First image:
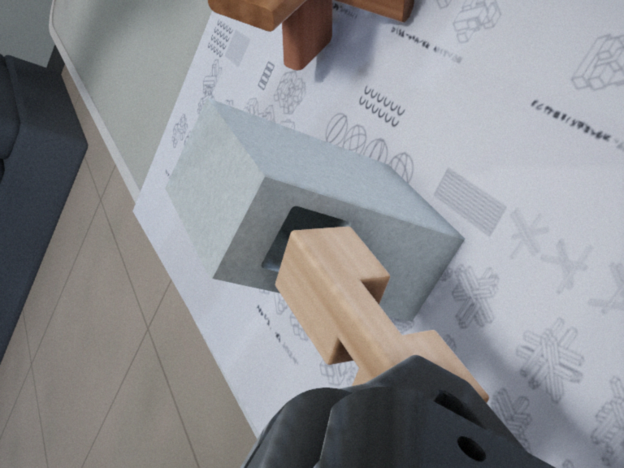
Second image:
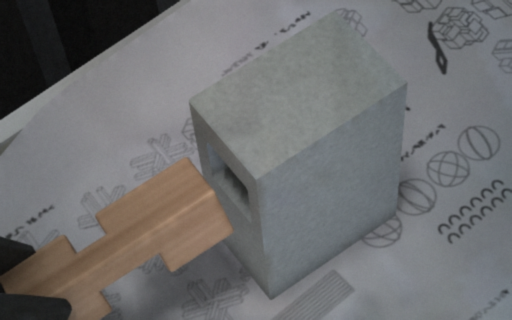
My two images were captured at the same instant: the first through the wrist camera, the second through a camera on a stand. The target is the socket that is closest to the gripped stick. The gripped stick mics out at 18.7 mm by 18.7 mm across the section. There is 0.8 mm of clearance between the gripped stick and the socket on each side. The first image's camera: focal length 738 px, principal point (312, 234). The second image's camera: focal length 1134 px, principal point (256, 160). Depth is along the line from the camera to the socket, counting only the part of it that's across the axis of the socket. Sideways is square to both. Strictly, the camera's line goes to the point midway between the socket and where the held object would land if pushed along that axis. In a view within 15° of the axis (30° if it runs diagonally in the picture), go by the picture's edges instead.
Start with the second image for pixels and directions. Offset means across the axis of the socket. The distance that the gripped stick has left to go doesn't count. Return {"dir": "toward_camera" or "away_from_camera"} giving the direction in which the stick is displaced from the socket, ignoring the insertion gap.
{"dir": "toward_camera"}
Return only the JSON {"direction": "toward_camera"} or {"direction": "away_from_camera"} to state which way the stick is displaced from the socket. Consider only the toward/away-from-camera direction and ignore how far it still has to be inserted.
{"direction": "toward_camera"}
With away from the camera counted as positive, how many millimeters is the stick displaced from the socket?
-2 mm
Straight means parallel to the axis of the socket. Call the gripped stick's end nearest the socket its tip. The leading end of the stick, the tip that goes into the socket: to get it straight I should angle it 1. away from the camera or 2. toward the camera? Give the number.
1
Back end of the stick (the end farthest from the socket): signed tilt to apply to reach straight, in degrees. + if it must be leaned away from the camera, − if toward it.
-7°
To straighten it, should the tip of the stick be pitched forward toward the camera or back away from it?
The tip should be pitched back away from the camera.
